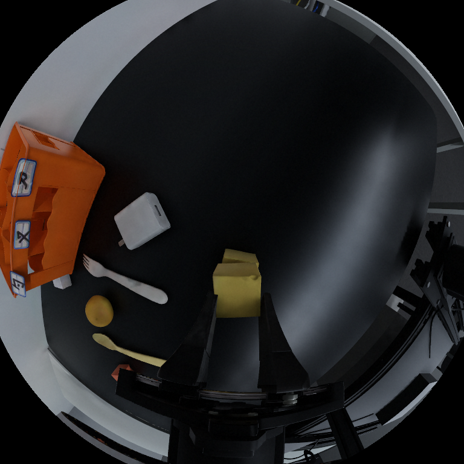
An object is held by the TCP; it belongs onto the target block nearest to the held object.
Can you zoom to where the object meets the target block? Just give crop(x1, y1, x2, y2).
crop(190, 230, 290, 330)
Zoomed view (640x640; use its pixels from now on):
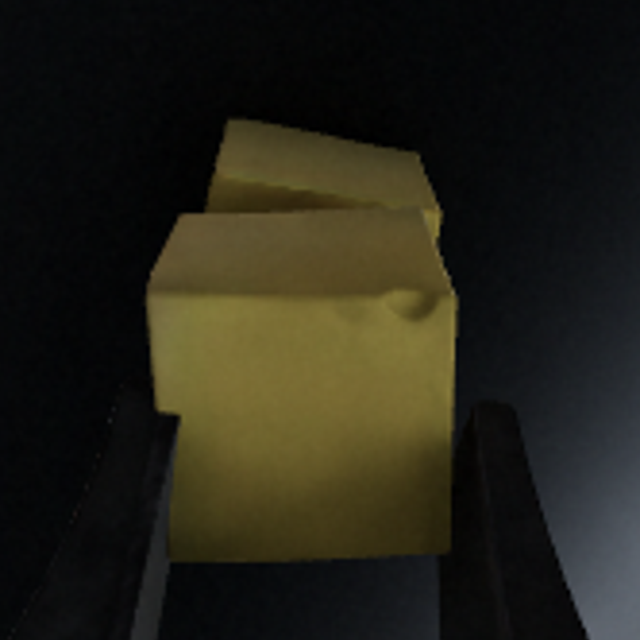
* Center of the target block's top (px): [306, 303]
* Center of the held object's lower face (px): [306, 326]
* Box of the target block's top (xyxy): [172, 170, 446, 425]
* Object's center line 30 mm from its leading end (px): [305, 422]
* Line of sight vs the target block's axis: 21°
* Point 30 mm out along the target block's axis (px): [304, 391]
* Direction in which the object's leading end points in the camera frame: [0.04, -0.10, 0.99]
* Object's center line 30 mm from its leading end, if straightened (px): [304, 423]
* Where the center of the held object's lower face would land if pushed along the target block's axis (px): [306, 306]
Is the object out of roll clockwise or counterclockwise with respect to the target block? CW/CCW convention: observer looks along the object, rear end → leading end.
Counterclockwise
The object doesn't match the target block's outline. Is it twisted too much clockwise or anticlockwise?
anticlockwise
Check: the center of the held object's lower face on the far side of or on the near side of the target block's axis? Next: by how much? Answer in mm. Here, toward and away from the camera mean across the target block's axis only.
Far side, 0.3 mm
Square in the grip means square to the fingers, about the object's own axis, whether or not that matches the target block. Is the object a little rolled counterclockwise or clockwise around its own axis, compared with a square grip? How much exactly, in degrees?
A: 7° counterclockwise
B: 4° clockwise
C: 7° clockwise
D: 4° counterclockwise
A
